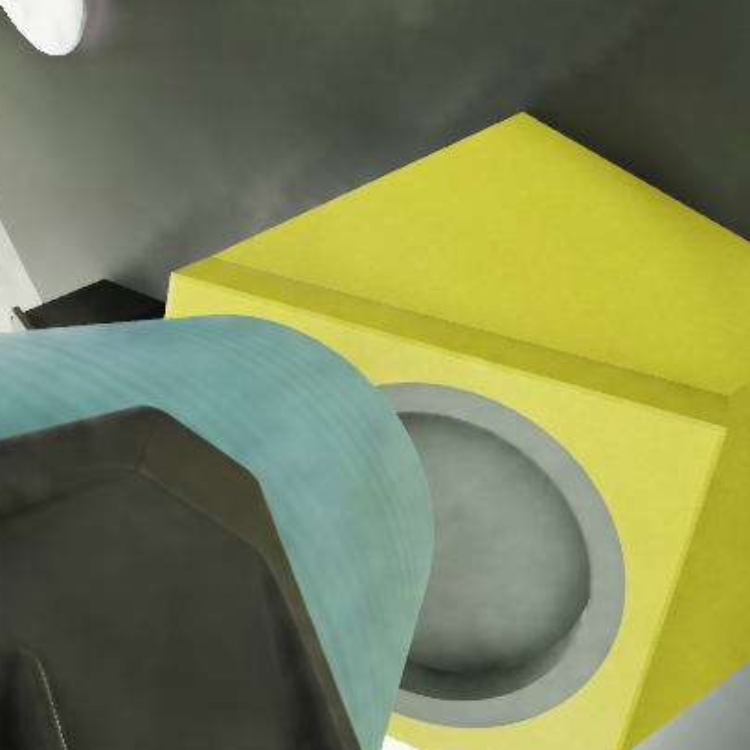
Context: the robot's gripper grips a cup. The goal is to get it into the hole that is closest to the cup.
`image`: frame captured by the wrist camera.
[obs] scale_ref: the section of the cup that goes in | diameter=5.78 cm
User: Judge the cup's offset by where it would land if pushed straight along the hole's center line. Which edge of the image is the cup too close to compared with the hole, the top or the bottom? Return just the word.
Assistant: top

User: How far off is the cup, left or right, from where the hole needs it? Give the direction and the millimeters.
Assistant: 13.7 mm left

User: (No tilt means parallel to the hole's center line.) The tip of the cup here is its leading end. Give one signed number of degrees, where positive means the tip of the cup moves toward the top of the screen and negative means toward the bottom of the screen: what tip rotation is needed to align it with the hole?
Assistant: 2

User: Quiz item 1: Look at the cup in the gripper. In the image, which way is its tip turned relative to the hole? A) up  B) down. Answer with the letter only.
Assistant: B

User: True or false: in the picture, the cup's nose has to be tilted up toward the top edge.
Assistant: True
